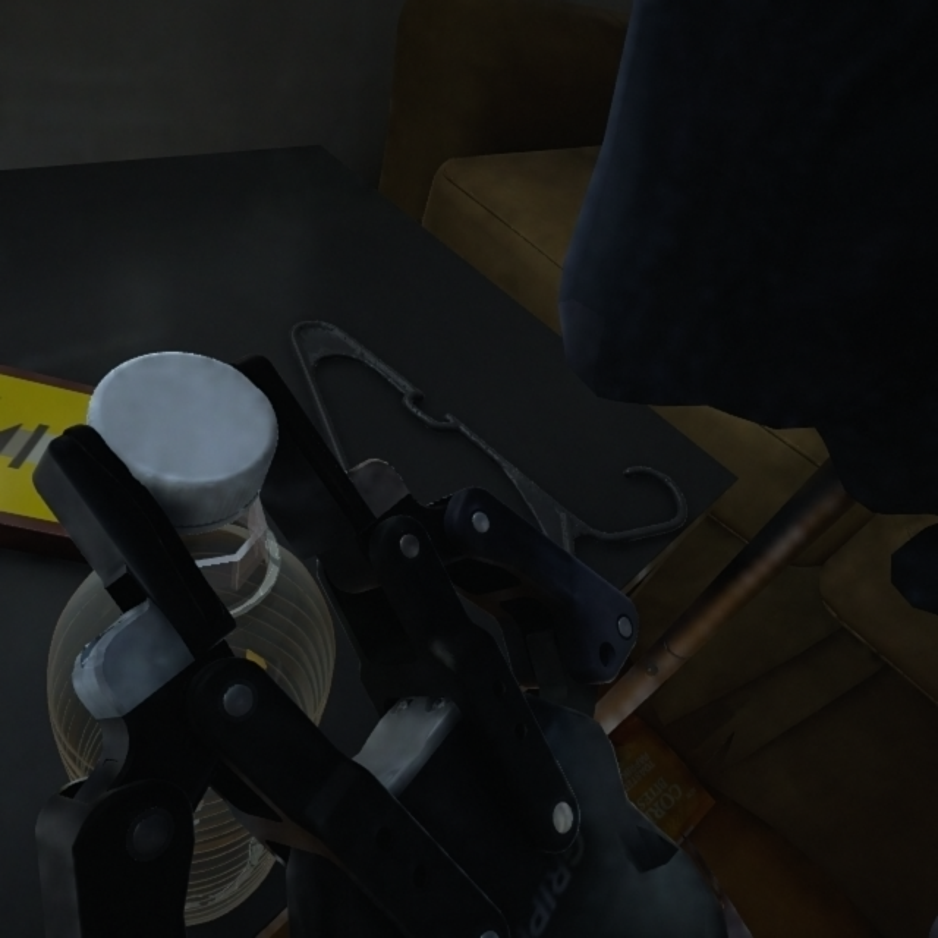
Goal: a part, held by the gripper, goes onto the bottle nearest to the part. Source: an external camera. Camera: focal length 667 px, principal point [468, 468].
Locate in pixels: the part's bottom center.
[179, 463]
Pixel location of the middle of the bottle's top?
[203, 517]
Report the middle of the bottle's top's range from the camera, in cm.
13.5 cm
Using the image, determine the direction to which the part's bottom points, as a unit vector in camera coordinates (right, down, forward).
[-0.43, 0.55, 0.72]
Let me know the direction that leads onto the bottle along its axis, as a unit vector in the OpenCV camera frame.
[-0.29, 0.67, 0.69]
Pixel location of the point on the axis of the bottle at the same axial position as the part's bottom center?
[204, 474]
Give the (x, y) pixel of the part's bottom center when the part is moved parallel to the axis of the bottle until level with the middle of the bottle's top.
[180, 507]
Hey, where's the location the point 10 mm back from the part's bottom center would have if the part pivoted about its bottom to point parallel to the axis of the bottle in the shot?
[179, 422]
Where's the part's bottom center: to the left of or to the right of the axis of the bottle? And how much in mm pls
4.0 mm left
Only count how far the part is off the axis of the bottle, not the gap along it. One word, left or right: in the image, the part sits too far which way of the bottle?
left
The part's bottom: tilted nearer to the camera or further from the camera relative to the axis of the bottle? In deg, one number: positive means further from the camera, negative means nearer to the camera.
8
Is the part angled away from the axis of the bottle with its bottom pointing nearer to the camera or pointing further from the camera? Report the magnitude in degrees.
8 deg further
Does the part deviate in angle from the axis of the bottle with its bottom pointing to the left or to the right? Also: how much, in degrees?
7 deg left
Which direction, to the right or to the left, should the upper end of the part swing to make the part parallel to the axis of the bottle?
Left
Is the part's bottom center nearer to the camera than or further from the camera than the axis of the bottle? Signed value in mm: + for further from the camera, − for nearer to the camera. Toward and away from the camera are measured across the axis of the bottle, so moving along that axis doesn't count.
2.5
